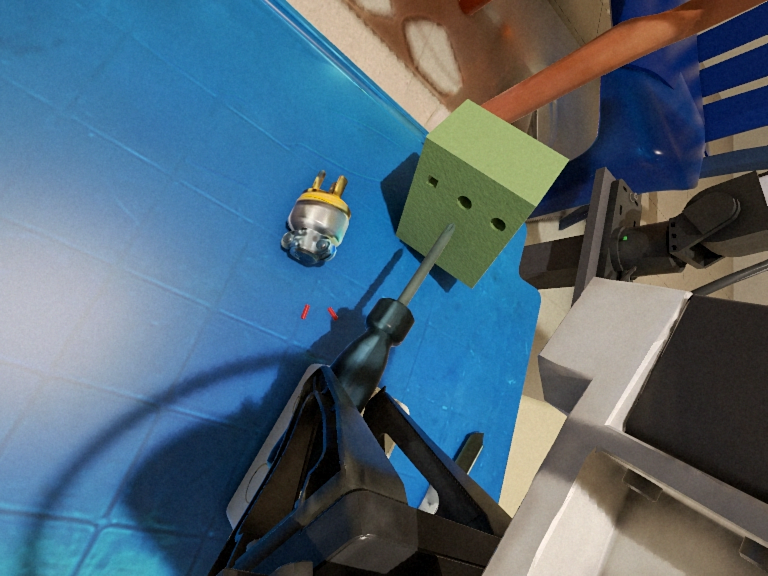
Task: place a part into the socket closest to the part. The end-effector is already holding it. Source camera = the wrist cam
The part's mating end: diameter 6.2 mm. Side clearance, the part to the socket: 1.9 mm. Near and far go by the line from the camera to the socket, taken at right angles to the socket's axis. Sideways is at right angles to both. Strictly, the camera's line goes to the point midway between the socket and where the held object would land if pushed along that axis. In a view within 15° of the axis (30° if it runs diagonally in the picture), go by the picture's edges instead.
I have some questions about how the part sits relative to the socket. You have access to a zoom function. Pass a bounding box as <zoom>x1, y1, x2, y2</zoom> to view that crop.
<zoom>420, 170, 520, 270</zoom>
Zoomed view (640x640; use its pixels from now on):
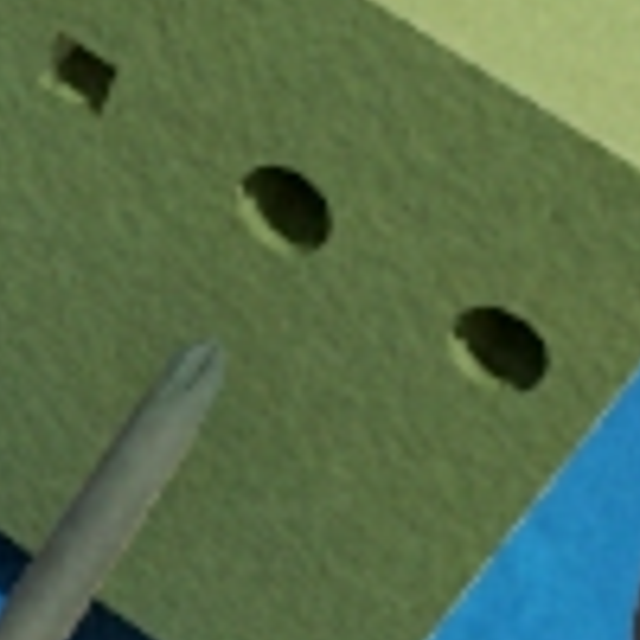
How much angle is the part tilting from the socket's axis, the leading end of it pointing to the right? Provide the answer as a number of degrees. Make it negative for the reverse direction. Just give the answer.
-6
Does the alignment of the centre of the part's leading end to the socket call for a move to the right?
no
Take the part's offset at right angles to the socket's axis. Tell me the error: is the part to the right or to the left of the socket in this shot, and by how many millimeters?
To the right, 3.3 millimeters
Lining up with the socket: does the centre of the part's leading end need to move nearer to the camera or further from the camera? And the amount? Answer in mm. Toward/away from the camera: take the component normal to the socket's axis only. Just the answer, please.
1.7 mm nearer
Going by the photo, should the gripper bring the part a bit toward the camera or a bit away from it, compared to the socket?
A bit toward the camera, 1.7 mm.
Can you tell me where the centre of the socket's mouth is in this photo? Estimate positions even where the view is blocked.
[284, 210]
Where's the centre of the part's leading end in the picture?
[216, 342]
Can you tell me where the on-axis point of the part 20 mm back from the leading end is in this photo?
[123, 485]
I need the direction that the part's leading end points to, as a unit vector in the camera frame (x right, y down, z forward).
[0.50, -0.72, 0.48]
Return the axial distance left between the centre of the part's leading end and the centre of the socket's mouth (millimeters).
16.4
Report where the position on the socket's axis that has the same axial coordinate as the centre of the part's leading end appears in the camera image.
[197, 310]
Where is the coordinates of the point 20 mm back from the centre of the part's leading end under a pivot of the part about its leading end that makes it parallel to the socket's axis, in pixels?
[104, 473]
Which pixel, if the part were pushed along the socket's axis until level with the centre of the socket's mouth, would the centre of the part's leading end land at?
[301, 243]
